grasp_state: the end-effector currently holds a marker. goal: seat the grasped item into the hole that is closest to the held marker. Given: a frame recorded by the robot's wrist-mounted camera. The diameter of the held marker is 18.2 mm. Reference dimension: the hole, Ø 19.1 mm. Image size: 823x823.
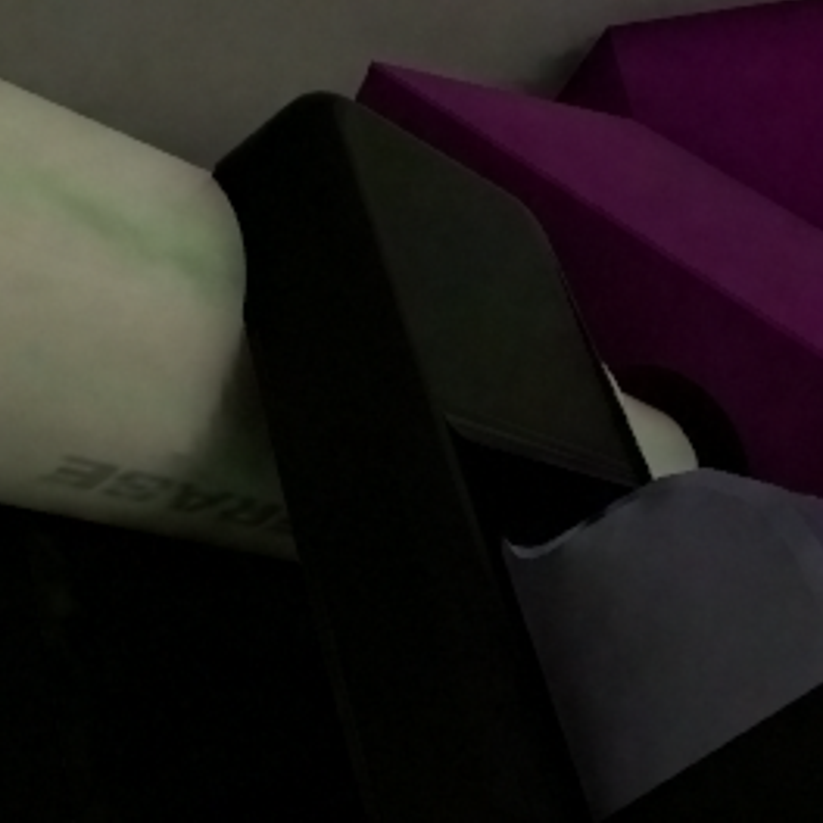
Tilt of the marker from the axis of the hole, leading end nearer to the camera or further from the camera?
further

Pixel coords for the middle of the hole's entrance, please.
[641, 493]

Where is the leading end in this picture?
[627, 495]

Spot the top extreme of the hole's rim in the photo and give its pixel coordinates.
[624, 365]

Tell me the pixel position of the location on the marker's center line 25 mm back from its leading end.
[421, 428]

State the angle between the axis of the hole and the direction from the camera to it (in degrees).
33.1 degrees

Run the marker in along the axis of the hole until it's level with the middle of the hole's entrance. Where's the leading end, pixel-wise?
[644, 493]

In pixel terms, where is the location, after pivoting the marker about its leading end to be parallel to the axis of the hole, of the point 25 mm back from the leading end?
[403, 524]
